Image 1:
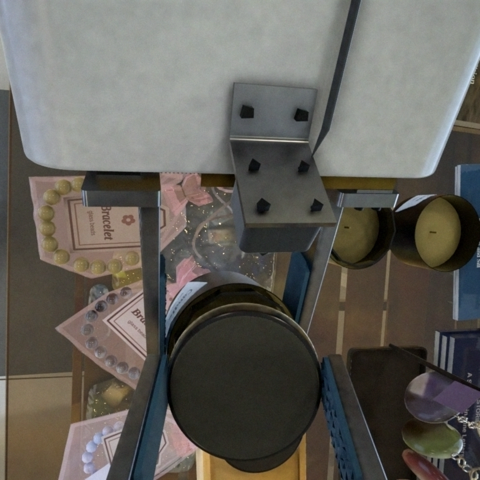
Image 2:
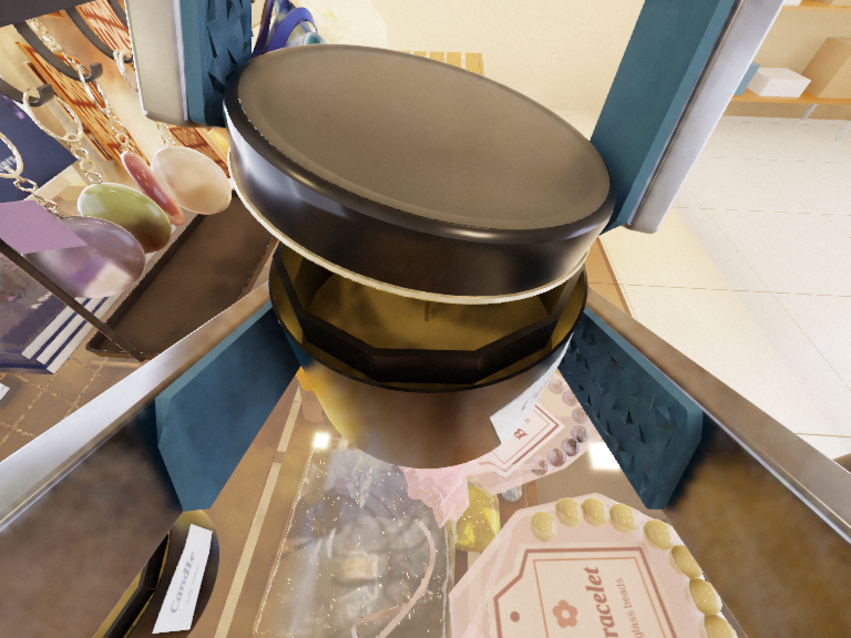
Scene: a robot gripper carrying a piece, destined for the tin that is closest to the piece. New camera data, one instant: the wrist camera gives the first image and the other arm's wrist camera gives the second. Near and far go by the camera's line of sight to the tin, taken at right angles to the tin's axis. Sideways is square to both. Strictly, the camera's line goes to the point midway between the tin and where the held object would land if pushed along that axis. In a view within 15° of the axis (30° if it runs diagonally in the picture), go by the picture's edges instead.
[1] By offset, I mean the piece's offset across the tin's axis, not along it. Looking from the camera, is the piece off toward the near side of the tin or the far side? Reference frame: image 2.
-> Far side

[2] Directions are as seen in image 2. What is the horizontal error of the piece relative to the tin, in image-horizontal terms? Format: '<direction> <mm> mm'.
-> left 1 mm

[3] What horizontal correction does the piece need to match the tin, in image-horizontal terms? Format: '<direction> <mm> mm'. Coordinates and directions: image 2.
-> right 1 mm

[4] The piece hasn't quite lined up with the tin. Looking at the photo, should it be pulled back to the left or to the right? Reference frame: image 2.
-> It should be pulled back to the right.

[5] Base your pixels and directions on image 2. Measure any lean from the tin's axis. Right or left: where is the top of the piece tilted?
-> right

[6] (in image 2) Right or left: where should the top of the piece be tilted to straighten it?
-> left

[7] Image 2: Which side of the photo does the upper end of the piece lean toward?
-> The right.
